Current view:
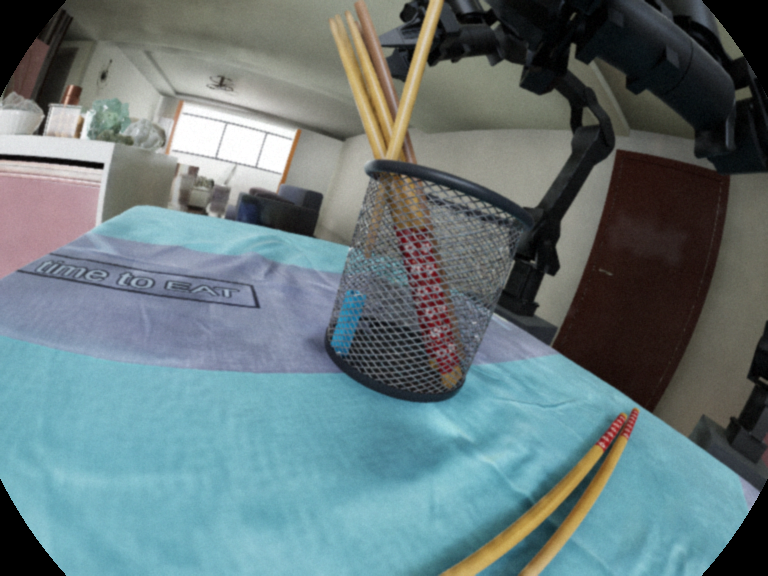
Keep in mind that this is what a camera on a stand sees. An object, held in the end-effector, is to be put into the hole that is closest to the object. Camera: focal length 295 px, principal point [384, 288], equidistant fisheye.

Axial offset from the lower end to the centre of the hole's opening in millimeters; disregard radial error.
18 mm
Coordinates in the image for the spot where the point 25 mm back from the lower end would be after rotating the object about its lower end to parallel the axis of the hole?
[382, 208]
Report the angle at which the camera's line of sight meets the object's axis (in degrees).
82
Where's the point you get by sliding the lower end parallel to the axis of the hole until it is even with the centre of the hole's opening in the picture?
[355, 293]
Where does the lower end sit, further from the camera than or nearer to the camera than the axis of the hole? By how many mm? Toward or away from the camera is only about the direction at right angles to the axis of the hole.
0 mm
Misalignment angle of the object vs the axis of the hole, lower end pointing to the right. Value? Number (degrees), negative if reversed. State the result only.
4
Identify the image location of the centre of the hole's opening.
[356, 293]
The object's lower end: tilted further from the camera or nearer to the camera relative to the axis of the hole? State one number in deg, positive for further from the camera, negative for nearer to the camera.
-1
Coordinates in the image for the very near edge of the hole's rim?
[356, 295]
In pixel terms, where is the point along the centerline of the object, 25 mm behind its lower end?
[379, 207]
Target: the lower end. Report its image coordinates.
[366, 258]
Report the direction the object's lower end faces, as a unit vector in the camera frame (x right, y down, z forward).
[-0.25, 0.94, 0.22]
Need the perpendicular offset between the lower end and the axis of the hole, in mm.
1
